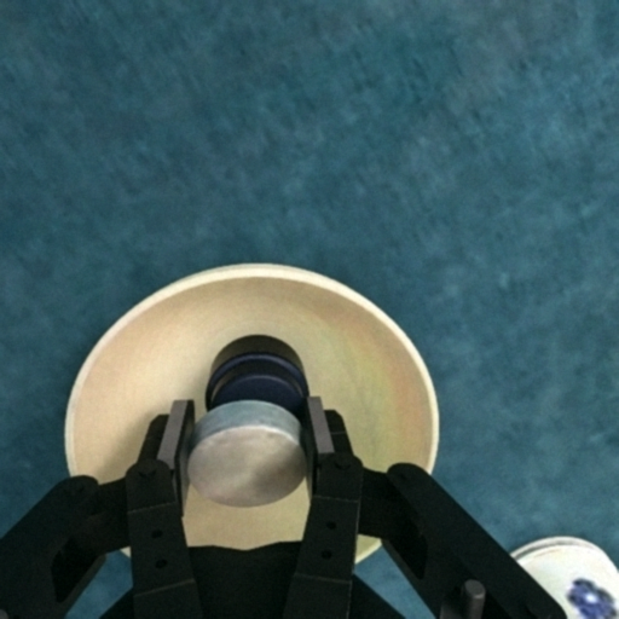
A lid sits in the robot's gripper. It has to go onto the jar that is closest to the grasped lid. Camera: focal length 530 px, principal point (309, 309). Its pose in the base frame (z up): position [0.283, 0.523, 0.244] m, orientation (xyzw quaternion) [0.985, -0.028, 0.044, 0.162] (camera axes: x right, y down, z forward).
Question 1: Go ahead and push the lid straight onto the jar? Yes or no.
No. Swing the lid's back end 15 deg toward the viewer, pivoting on its leading end. Shift the lid 3.4 mm to the right and 5.5 mm toward the viewer. Then push it straight on.
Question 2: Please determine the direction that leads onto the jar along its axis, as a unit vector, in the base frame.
[0.00, 0.00, -1.00]
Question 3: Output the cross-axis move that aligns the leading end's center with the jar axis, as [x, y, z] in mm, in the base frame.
[3.8, 5.2, 0.0]
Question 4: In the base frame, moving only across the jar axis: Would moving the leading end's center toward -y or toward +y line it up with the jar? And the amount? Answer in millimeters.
+y, 5.2 mm
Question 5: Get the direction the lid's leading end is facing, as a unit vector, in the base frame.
[0.01, 0.25, -0.97]
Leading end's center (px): (248, 441)
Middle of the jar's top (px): (257, 417)
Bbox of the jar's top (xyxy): [210, 374, 304, 457]
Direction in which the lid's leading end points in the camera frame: [-0.09, -0.55, 0.83]
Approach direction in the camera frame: [-0.10, -0.32, 0.94]
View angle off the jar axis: 30 deg
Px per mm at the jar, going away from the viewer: 2.5
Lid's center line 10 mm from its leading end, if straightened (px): (247, 458)
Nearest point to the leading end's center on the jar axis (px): (257, 428)
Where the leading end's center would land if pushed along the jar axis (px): (248, 430)
